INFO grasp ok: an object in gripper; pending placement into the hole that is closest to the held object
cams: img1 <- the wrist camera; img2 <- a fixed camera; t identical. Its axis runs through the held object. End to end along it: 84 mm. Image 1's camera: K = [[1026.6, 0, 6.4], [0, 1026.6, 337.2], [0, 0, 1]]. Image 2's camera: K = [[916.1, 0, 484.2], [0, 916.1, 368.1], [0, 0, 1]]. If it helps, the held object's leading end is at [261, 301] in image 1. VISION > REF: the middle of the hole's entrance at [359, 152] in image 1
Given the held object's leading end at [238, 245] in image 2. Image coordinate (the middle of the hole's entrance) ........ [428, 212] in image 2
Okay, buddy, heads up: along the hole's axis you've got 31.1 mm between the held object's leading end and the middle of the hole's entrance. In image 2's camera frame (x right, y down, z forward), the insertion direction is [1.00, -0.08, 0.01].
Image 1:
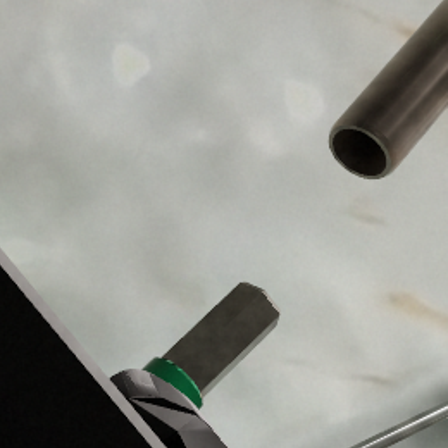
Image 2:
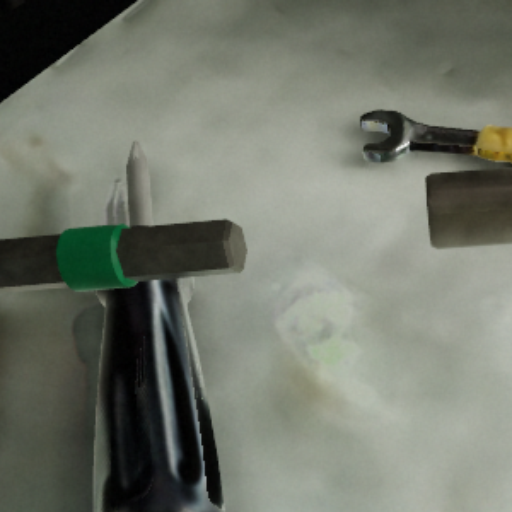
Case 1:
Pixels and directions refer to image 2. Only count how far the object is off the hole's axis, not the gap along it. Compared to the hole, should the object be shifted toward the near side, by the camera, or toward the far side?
Toward the far side, 2 mm.
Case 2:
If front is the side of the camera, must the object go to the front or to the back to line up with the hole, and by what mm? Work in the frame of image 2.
To the back, 2 mm.
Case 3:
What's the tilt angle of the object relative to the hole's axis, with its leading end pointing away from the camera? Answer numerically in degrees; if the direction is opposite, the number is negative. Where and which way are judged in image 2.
-6
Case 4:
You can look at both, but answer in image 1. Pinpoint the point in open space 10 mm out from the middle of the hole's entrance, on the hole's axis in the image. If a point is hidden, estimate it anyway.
[324, 193]
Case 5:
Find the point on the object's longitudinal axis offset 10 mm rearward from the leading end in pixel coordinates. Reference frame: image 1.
[217, 343]
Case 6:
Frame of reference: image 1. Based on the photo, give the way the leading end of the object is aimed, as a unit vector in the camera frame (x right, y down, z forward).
[0.73, -0.66, 0.21]
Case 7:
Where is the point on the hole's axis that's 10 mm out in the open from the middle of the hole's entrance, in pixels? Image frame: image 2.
[368, 216]
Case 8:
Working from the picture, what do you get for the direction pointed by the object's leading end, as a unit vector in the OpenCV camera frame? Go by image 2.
[0.99, -0.07, -0.10]
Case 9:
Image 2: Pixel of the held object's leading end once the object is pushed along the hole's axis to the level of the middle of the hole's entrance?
[429, 231]
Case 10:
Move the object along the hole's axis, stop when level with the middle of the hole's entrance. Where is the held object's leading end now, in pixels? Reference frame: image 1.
[372, 170]
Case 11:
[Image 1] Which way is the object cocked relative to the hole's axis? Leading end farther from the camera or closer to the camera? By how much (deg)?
4° closer
